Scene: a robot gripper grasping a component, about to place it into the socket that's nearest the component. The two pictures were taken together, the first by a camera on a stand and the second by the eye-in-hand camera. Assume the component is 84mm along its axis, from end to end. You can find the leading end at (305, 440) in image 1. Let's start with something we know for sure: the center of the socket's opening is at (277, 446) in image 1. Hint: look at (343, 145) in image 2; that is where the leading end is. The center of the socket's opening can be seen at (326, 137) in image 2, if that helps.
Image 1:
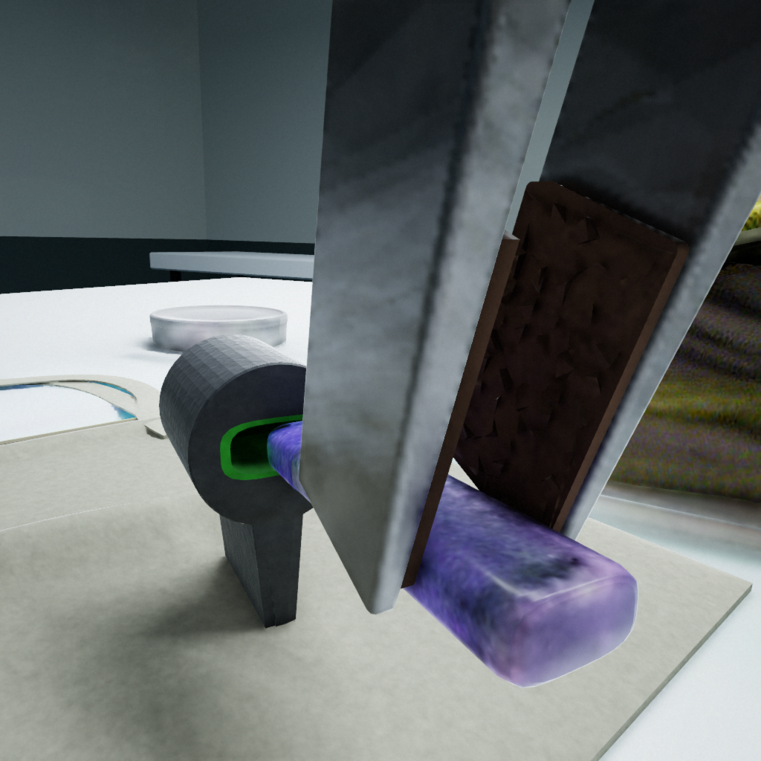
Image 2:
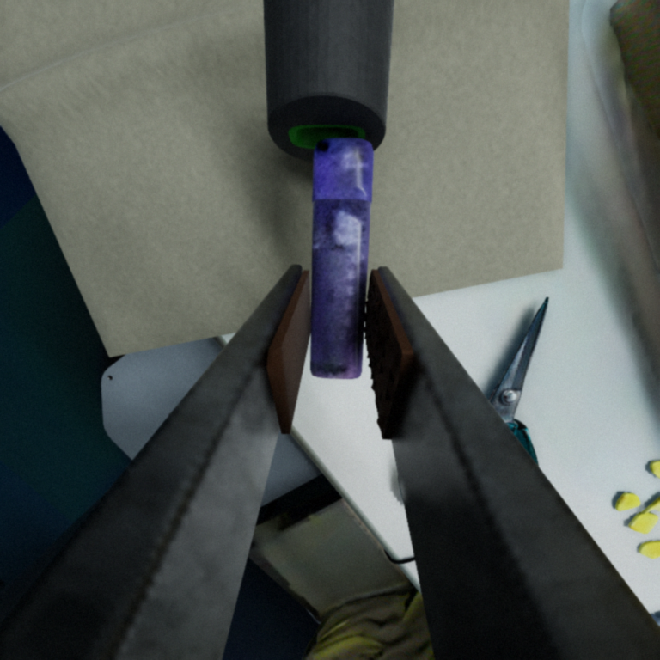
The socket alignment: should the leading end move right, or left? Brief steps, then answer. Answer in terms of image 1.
Leading end at (305, 440), socket at (277, 446)
Gap along the axis ≈ 3.1 mm
Pushed straight in, it lands at (301, 436)
Its miss has a component of 24.5 px right
Scale that way ≈ 4.07 px/mm
Offset = 24.5 / 4.07 = 6.0 mm
Answer: left

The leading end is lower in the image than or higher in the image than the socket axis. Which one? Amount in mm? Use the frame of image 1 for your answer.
higher, 1.5 mm

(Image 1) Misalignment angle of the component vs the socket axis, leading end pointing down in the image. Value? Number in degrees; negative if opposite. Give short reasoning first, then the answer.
Leading end at (305, 440)
50 mm back along its center line: (419, 518)
If it were straight, that would be at (419, 536)
The difference has a component of 17.9 px up in the image
At about 5.61 px/mm, that's 17.9 / 5.61 = 3.2 mm
Its back end leans asin(3.2 / 50) = 4° that way, so its leading end points down in the image
Answer: 4

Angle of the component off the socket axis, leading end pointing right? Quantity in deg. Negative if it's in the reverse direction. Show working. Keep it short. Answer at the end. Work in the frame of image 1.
Leading end at (305, 440)
50 mm back along its center line: (419, 518)
If it were straight, that would be at (419, 536)
The difference has a component of 0.7 px left
At about 5.47 px/mm, that's 0.7 / 5.47 = 0.1 mm
Its back end leans asin(0.1 / 50) = 0° that way
Answer: 0
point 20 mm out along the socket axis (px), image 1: (308, 477)
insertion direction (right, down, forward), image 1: [-0.48, -0.22, 0.85]
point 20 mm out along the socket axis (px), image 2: (325, 200)
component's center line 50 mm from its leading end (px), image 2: (338, 291)
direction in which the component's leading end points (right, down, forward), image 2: [0.03, -0.98, -0.17]
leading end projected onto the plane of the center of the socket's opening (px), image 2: (344, 135)
